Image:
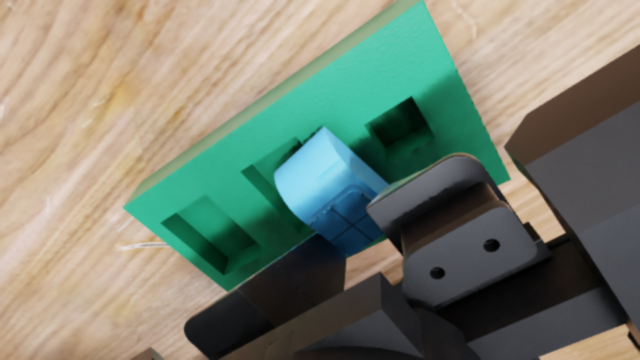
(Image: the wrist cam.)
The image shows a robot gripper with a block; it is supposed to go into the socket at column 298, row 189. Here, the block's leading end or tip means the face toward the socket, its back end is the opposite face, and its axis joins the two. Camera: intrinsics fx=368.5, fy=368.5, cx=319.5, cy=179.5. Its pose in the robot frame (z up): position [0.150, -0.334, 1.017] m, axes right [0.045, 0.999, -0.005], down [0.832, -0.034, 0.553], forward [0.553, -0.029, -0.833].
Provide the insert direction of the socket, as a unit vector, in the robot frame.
[0.00, 0.00, -1.00]
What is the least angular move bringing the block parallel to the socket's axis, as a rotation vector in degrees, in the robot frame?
[1, 0, 0]
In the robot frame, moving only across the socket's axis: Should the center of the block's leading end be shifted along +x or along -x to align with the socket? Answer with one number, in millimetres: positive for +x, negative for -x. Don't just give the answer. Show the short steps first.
Move right ≈ -18.1 mm, along [0.07, 1.00, 0.00]
Move to the far side ≈ 12.9 mm, along [1.00, -0.07, 0.00]
x: -18.1 × 0.07 + 12.9 × 1.0 = 11.6 mm
=> 11.6
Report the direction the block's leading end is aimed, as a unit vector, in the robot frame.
[0.00, -0.02, -1.00]
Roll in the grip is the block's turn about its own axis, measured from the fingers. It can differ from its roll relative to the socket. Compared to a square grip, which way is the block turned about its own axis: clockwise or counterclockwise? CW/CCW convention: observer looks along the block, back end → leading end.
counterclockwise
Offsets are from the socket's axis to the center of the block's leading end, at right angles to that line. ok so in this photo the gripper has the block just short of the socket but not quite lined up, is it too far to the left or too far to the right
too far to the right
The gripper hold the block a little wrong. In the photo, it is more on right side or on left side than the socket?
Right side
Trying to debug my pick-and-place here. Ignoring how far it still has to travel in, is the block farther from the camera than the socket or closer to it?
Closer
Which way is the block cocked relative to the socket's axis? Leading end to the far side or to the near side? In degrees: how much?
0°
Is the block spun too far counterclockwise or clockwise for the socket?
Counterclockwise
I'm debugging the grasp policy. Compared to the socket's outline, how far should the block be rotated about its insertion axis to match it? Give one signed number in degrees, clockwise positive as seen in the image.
11°
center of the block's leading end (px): (336, 181)
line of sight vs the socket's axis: 35°
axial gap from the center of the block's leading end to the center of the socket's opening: 11.3 mm
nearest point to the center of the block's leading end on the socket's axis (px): (297, 203)
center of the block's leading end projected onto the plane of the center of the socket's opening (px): (335, 168)
